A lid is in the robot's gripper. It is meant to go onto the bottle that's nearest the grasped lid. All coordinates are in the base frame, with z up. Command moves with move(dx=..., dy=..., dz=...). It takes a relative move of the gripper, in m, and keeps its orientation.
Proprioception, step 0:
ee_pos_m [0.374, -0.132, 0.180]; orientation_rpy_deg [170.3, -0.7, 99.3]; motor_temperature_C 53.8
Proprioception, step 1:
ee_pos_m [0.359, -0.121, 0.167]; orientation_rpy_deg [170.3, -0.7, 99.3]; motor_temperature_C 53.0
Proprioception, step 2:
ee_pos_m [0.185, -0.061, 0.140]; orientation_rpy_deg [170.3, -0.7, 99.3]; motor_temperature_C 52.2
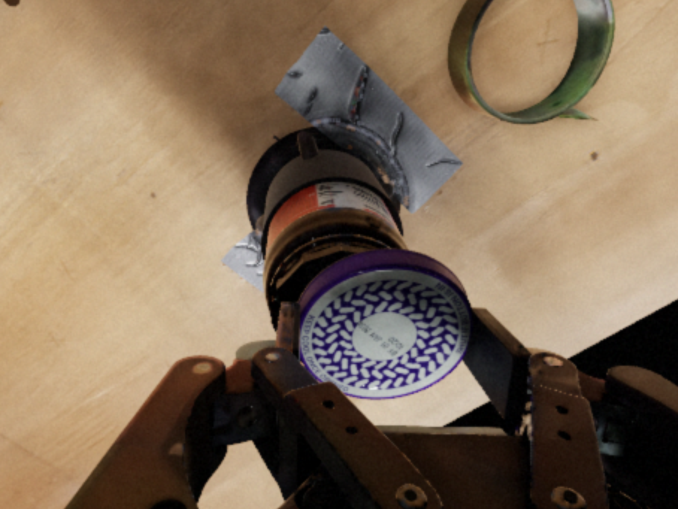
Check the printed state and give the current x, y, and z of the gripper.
[0.185, -0.061, 0.140]

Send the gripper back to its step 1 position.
move(dx=0.174, dy=-0.060, dz=0.027)

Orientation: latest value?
[170.3, -0.7, 99.3]
